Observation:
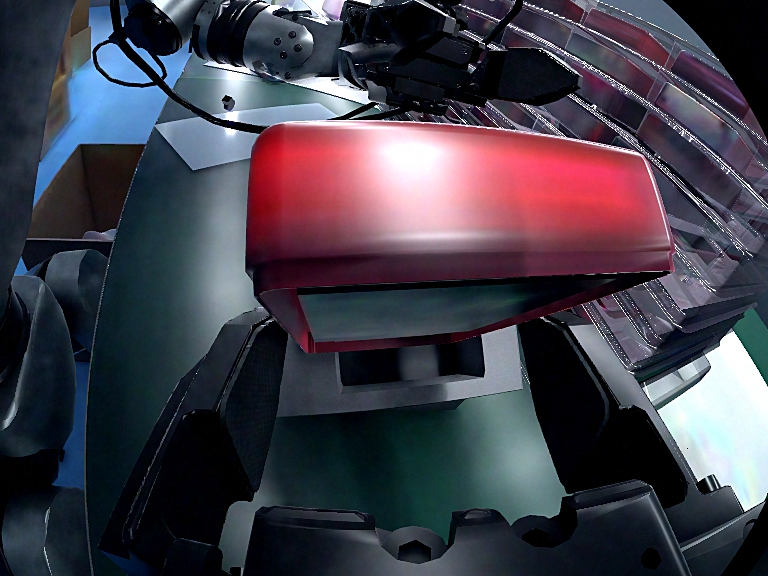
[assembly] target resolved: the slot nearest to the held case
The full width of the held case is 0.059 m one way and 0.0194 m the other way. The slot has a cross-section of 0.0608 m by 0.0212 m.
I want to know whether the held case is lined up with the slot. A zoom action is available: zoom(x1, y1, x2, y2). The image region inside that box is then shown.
zoom(220, 140, 650, 570)
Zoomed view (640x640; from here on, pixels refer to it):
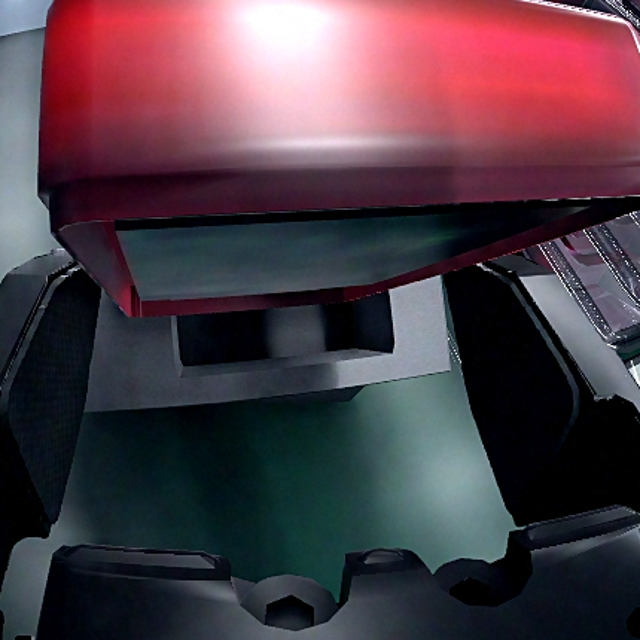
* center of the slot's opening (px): (285, 328)
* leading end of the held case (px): (235, 275)
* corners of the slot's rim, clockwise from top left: (169, 299), (387, 278), (395, 353), (176, 378)
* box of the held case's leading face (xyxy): [126, 233, 341, 318]
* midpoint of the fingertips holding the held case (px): (275, 253)
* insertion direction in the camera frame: [-0.08, 0.18, 0.98]

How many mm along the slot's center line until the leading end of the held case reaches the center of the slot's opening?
Hard to tell when looking along the axis: probably 0 to 8 mm. A side view would settle it.
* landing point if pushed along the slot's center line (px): (235, 275)

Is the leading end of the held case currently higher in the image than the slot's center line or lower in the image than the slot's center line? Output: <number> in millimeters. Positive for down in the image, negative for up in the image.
-14.2

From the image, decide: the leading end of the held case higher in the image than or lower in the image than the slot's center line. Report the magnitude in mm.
higher, 14.2 mm

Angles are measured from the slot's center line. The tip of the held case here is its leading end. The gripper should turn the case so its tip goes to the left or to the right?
So the tip goes to the right.

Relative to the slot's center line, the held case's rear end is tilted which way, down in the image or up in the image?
up

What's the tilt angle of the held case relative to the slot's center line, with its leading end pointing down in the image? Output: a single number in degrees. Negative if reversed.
3

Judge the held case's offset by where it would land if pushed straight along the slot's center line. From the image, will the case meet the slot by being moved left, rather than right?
No

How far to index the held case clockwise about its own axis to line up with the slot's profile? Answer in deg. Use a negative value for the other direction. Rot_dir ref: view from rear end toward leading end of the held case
-1

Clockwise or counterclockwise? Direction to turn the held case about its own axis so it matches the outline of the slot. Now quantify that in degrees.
counterclockwise, 1°
